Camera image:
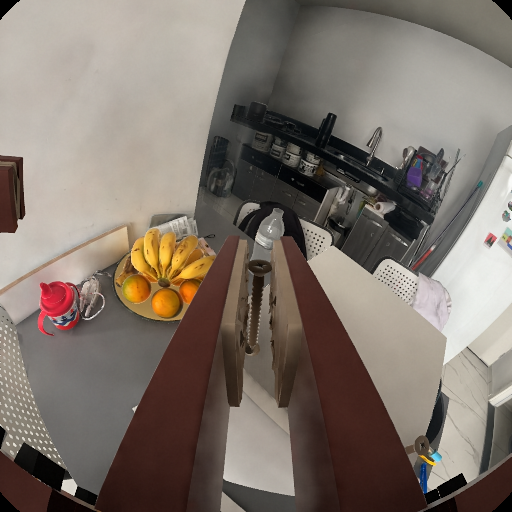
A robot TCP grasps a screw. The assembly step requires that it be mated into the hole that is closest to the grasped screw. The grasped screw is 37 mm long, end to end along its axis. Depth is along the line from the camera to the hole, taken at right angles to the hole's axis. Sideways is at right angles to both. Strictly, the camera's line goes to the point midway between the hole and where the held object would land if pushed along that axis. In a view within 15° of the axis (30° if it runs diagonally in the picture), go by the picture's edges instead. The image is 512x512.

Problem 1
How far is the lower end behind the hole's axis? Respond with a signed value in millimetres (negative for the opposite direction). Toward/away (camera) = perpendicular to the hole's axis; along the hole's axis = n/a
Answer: -2

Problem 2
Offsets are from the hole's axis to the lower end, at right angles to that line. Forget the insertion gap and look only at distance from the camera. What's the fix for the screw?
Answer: Move it away from the camera.

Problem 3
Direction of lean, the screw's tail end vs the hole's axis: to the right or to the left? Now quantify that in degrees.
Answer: 14° left

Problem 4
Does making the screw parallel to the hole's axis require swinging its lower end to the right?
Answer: No

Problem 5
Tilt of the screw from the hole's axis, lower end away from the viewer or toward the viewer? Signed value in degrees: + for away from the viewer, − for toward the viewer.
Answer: -7

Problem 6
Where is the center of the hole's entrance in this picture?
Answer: [250, 347]

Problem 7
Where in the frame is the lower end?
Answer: [251, 350]

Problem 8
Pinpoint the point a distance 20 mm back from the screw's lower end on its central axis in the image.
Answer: [255, 310]

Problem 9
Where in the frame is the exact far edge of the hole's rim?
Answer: [253, 341]

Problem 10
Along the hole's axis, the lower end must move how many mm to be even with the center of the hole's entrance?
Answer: 2 mm

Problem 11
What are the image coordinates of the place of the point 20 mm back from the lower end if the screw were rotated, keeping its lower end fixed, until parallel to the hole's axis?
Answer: [267, 320]

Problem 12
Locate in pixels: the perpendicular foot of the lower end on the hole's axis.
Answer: [251, 345]
